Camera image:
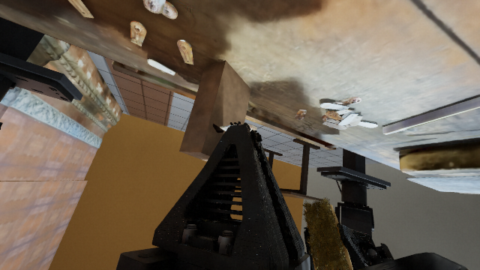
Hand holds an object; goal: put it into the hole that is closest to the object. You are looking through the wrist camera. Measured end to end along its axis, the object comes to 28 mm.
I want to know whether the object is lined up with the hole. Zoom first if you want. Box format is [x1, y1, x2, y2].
[190, 80, 290, 180]
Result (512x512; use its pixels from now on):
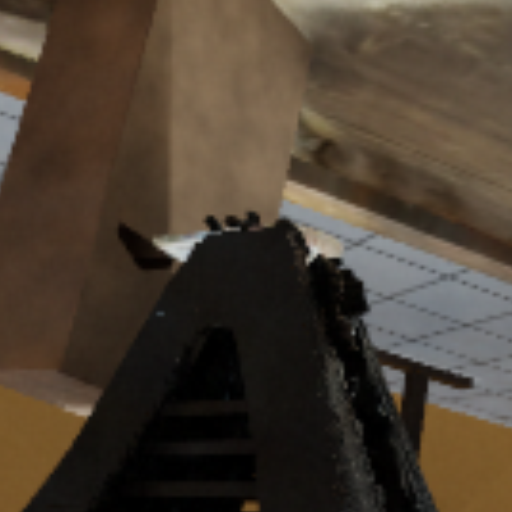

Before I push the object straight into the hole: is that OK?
Not yet. Shift the object 0.0086 m to the far side. Then slide it straight in.

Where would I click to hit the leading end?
[170, 251]

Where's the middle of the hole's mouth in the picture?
[144, 254]

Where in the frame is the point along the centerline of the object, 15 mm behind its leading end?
[254, 248]

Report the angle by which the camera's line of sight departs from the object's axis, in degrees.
51

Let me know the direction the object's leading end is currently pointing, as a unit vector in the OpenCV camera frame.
[-0.83, 0.02, 0.56]

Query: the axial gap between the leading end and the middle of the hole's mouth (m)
0.0125

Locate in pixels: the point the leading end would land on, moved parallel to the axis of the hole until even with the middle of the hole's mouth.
[108, 254]
